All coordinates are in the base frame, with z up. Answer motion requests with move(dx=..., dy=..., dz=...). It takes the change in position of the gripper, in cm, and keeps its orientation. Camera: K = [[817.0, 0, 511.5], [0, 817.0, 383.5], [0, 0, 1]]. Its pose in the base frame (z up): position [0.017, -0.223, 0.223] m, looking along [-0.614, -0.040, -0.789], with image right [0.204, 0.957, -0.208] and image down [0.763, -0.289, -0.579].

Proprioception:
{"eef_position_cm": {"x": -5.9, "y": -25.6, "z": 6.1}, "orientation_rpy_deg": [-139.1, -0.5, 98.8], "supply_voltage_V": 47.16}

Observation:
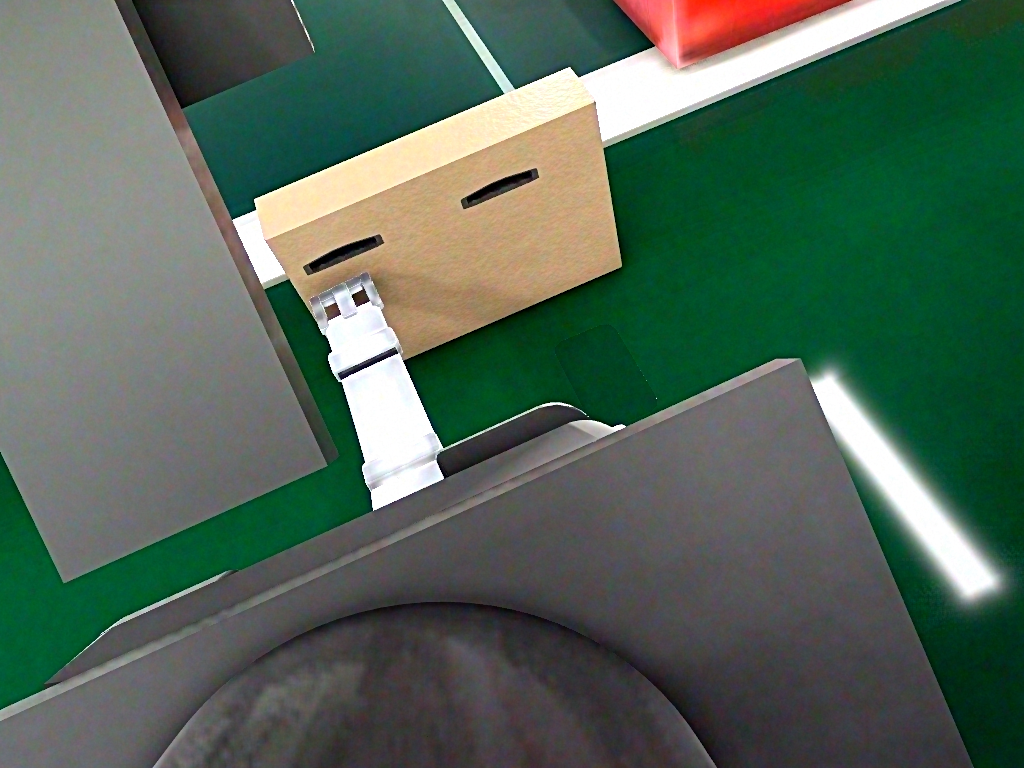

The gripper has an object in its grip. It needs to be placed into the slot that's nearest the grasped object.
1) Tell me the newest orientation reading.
[-139.1, -0.5, 98.8]

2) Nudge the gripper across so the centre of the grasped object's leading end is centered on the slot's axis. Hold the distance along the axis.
move(dx=-0.1, dy=0.5, dz=0.8)
